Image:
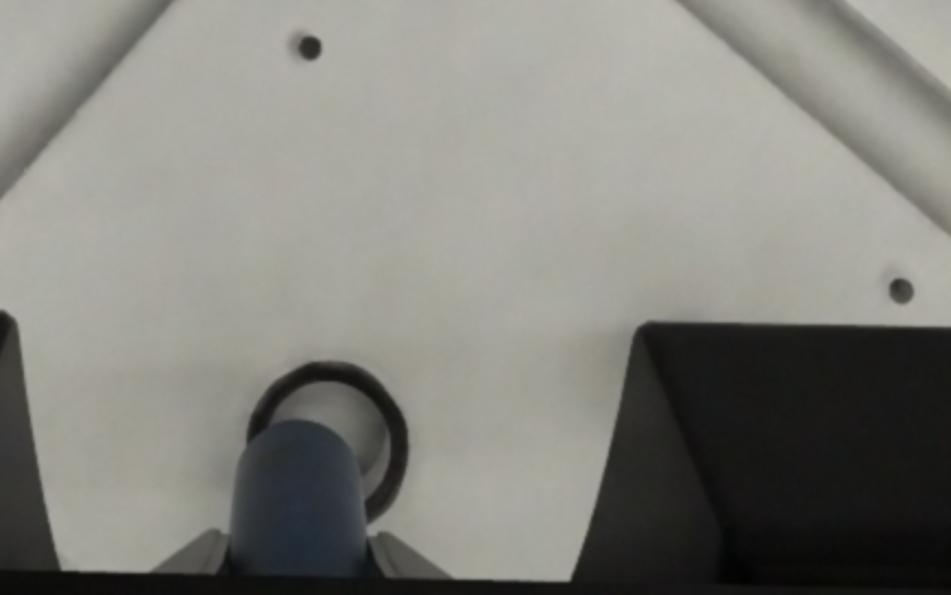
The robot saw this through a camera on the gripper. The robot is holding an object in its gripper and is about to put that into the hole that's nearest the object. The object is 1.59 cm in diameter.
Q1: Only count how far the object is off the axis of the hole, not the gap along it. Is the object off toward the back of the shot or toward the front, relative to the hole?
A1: Toward the front
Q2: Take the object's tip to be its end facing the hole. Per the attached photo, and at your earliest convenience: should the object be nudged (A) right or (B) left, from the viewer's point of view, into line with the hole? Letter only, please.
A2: A
